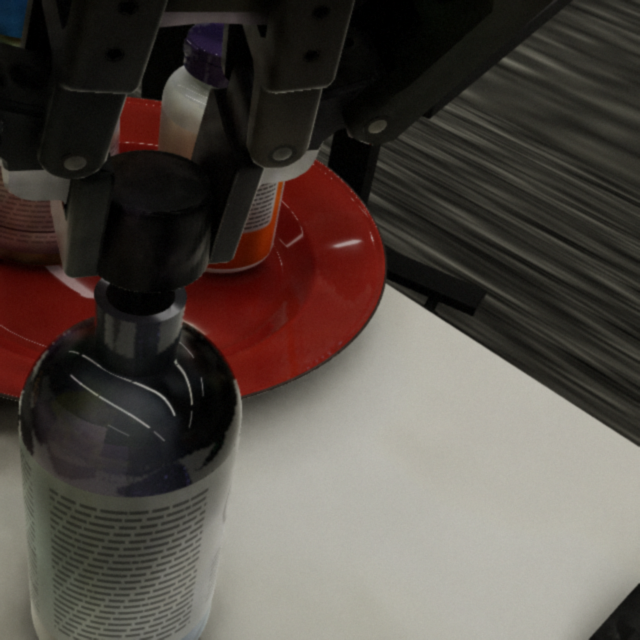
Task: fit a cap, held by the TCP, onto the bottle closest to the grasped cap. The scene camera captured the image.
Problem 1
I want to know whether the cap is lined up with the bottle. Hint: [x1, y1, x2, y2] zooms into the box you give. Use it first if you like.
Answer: [0, 100, 320, 420]
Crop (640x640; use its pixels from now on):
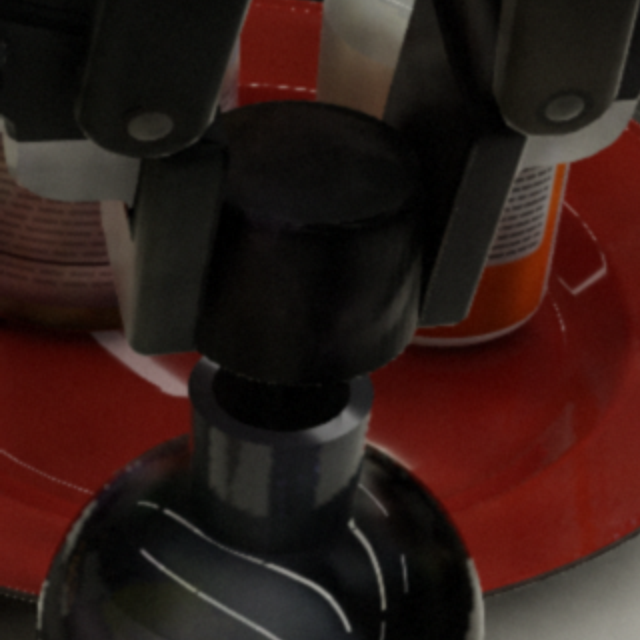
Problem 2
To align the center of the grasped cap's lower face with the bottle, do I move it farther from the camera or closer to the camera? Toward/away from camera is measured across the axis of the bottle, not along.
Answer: Farther
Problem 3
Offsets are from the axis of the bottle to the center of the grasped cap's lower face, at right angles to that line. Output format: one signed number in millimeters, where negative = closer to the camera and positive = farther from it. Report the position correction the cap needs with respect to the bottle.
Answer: 6.1
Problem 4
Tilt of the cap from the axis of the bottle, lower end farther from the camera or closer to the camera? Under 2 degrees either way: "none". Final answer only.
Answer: none
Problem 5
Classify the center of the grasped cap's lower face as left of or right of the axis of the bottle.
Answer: Right
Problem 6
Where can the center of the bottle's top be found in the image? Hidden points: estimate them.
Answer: [281, 387]
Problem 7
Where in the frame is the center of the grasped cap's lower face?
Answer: [297, 313]
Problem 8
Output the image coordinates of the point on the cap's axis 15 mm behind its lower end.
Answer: [303, 203]
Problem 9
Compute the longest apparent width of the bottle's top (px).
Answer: 185
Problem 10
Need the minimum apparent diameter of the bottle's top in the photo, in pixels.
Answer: 113
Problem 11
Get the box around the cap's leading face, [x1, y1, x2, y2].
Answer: [175, 244, 416, 388]
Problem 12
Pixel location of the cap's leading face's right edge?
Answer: [417, 320]
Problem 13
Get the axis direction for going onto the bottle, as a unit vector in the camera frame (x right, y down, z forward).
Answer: [-0.18, 0.76, 0.62]
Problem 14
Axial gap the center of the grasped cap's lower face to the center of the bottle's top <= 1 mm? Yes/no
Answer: No
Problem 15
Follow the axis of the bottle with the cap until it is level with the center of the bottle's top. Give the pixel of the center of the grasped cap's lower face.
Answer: [290, 420]
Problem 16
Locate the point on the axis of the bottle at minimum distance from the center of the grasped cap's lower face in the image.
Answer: [288, 281]
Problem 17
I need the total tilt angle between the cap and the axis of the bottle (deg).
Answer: 2
